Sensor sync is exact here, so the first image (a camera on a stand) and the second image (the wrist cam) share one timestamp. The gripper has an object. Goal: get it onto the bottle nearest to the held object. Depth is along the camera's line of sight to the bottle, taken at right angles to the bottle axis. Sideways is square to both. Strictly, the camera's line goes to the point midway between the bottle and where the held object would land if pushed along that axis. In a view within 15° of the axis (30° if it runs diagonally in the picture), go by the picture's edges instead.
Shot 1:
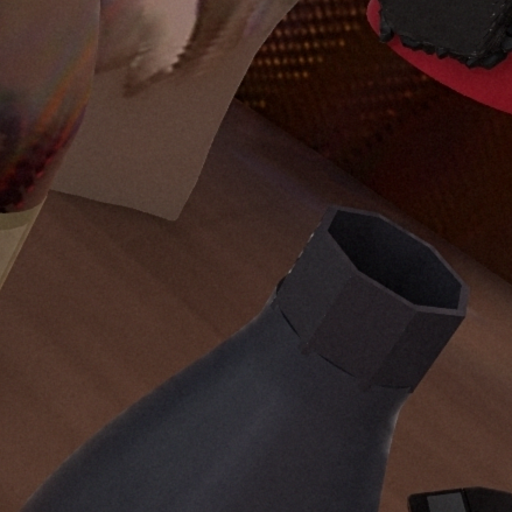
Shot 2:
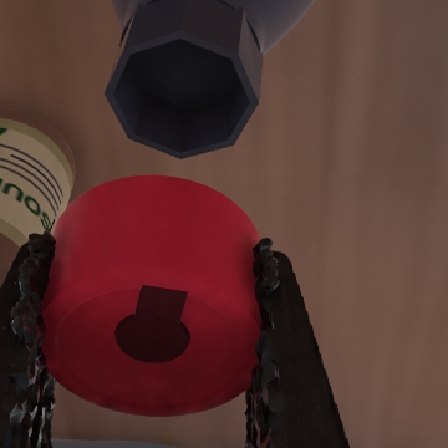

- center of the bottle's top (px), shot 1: (395, 257)
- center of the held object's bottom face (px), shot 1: (466, 59)
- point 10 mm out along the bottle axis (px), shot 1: (430, 204)
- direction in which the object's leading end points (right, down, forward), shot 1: [-0.39, 0.83, 0.41]
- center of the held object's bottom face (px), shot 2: (156, 252)
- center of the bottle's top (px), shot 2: (180, 98)
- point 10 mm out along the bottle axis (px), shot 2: (173, 133)
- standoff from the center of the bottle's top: 30.7 mm
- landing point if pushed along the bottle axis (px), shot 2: (179, 132)
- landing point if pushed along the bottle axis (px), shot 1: (360, 228)
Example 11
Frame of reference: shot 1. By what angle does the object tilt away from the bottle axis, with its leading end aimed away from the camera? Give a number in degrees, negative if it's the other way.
4.2
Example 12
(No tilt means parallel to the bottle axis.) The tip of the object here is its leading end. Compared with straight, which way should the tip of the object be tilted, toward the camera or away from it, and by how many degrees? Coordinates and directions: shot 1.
Toward the camera, 4.2°
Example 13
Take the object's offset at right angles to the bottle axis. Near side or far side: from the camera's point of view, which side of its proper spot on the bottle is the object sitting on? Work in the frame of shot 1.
Far side
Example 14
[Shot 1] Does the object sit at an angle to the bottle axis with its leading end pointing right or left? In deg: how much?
right, 2.7°
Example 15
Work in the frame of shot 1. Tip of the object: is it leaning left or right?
Right.
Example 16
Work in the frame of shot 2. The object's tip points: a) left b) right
a
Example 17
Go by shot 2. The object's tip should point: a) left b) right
b
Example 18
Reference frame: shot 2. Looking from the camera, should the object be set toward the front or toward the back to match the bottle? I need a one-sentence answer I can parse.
It should be set toward the front.
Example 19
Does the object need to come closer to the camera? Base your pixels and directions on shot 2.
Yes.
